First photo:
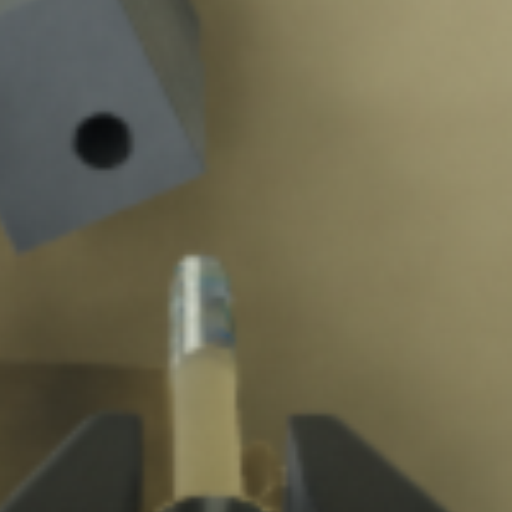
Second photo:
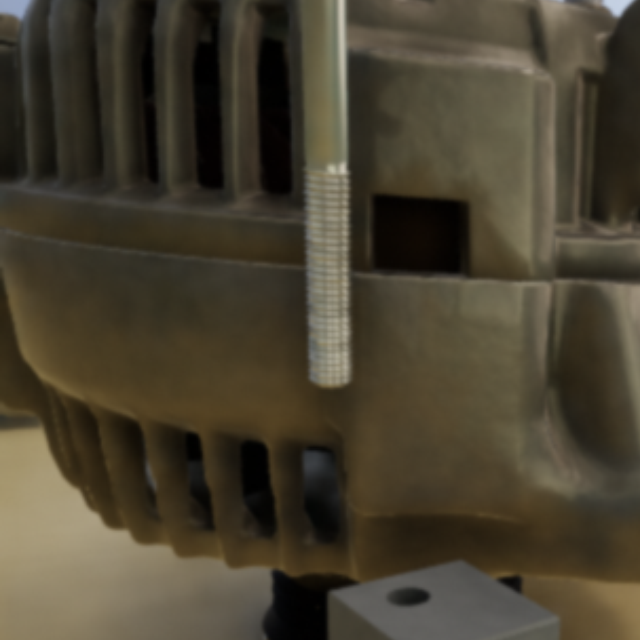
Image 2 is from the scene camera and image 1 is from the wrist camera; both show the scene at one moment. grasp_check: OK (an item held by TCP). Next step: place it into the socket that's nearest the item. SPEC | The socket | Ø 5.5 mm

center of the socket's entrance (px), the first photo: [103, 141]
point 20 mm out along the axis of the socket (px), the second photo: [408, 445]
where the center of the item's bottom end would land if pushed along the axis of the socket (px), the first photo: [196, 162]
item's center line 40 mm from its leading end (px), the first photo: [207, 459]
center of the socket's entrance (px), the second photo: [408, 596]
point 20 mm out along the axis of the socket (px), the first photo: [97, 224]
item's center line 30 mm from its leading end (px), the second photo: [325, 113]
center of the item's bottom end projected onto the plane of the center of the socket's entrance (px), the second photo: [335, 594]
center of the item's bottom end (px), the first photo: [200, 280]
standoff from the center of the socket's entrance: 27.1 mm
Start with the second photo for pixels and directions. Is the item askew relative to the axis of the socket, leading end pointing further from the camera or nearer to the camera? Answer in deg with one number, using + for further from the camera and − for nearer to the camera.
+7
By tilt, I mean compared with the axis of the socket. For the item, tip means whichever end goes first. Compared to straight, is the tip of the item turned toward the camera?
No
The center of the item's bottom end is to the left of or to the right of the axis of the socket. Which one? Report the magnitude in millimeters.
left, 8.7 mm
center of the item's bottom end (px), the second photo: [331, 383]
